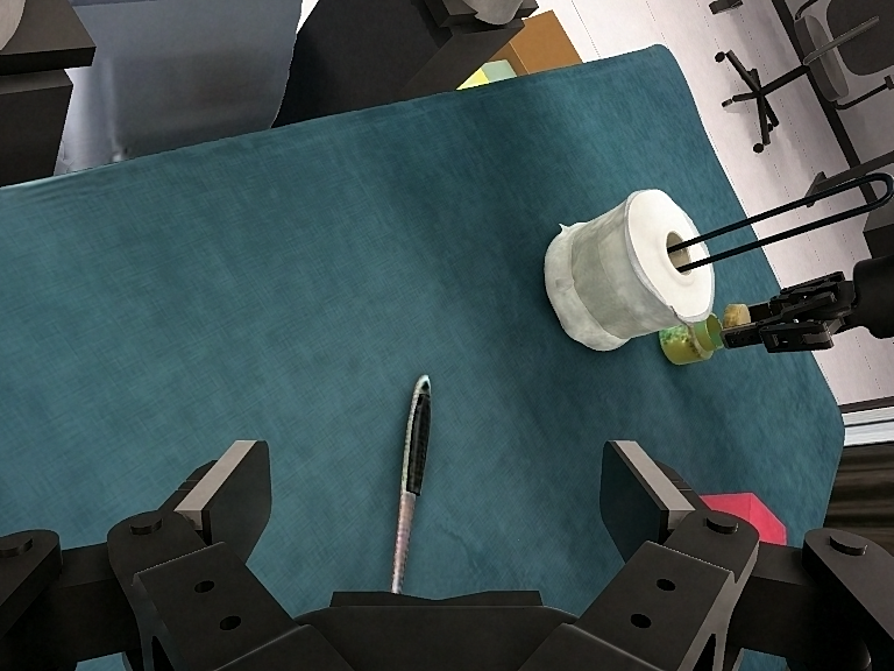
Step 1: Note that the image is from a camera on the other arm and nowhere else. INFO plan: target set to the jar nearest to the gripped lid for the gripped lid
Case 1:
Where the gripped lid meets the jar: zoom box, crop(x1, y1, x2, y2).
crop(660, 260, 780, 380)
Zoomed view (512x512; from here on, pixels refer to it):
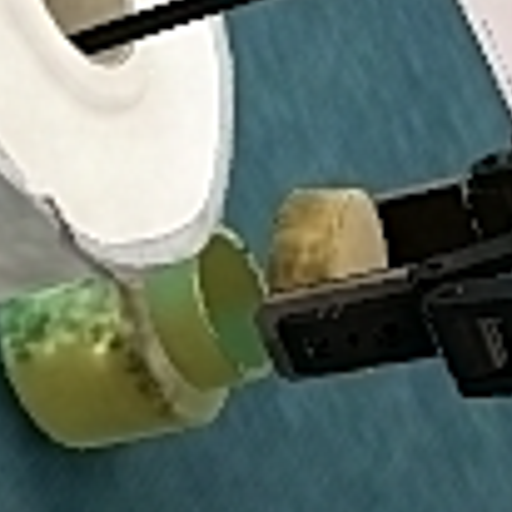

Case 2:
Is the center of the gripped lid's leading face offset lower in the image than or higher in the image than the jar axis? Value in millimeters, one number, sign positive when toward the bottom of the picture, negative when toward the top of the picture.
0

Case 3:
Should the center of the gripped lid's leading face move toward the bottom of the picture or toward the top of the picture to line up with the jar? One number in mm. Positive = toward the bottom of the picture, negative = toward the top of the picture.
0

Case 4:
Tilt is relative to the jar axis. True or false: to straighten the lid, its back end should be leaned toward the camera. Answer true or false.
true

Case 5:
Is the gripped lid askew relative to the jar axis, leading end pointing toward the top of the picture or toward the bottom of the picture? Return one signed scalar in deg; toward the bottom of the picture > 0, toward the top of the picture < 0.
-14.2

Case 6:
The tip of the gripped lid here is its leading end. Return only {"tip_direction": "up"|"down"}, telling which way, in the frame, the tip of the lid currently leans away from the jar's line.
{"tip_direction": "up"}

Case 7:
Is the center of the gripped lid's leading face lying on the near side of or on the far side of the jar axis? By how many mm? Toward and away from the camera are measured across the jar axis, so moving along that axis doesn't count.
Hard to tell from this view: probably between 7 mm to the near side and 6 mm to the far side. I'd look again from closer, or from another side.

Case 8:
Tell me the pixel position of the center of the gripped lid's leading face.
(299, 284)

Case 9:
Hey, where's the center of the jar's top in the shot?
(235, 301)

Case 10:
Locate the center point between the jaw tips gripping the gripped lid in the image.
(316, 290)

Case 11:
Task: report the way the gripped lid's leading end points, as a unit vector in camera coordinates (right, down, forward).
[-0.73, 0.03, 0.68]

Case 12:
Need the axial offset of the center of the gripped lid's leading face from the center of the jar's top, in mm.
17

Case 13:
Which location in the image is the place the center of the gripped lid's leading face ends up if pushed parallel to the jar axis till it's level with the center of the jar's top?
(234, 301)
